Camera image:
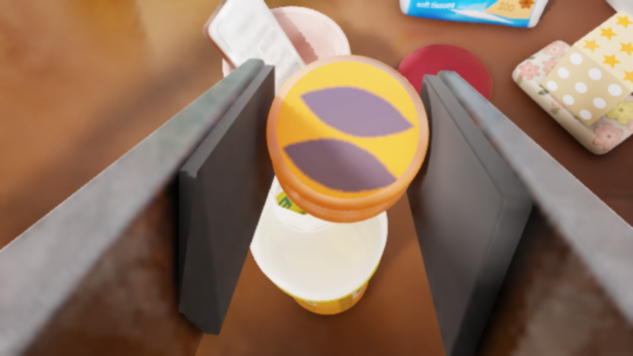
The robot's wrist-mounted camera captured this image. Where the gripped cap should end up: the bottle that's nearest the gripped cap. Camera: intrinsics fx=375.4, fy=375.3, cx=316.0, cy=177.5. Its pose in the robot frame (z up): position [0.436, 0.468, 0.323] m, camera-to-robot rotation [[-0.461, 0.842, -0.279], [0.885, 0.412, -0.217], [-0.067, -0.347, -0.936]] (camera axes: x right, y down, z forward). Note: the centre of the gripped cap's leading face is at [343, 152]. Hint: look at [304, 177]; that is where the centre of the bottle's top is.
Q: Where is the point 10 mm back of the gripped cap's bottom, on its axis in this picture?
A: [345, 141]
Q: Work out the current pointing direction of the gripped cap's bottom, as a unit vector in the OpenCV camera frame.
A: [0.03, 0.17, 0.98]
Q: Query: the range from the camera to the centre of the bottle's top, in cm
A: 12.4 cm
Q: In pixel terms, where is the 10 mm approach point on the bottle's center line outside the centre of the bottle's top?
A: [300, 166]
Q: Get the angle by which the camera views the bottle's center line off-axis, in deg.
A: 21
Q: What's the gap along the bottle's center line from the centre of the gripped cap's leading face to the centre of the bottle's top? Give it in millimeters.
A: 32 mm
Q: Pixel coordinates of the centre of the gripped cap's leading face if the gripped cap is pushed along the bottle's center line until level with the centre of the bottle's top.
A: [343, 194]
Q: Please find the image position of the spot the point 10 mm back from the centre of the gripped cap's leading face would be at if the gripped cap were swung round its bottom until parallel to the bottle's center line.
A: [343, 133]
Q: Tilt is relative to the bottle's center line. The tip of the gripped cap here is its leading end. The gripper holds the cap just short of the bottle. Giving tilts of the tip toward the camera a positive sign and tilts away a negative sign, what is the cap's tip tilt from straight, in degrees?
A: -11°
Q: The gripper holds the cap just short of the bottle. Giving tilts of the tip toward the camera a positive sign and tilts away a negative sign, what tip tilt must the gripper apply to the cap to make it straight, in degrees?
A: +11°
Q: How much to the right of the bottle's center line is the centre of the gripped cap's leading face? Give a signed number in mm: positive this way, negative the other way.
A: +12
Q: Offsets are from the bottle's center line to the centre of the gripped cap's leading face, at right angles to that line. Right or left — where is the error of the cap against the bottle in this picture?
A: Right
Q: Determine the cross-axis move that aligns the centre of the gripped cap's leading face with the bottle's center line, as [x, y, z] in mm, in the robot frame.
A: [0.7, -14.0, 0.0]
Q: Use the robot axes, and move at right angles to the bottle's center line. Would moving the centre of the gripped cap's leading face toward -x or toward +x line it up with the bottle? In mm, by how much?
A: 1 mm +x
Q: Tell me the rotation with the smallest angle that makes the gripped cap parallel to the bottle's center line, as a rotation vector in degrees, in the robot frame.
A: [6, -8, 0]
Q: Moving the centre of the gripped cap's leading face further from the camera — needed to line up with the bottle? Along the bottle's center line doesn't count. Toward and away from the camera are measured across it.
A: Yes
